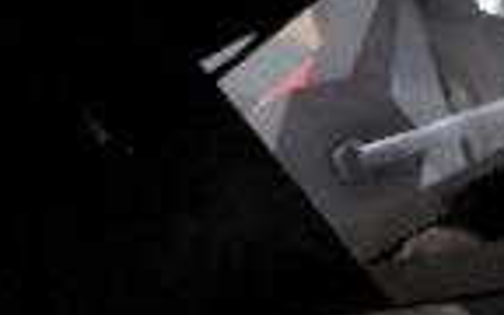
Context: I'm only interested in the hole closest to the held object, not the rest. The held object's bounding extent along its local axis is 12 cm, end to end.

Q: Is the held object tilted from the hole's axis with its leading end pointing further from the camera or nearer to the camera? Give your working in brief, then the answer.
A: If it were straight, the held object would be seen about 28° from end-on
It's seen about 33° from end-on
Its rear end leans 33 - 28 = 5° further from the camera, so its leading end points nearer to the camera
So: Nearer
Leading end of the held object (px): [350, 163]
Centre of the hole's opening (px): [351, 162]
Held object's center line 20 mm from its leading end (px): [412, 141]
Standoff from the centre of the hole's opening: 0.8 mm
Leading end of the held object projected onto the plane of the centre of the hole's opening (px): [348, 163]
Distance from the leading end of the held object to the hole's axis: 0.6 mm
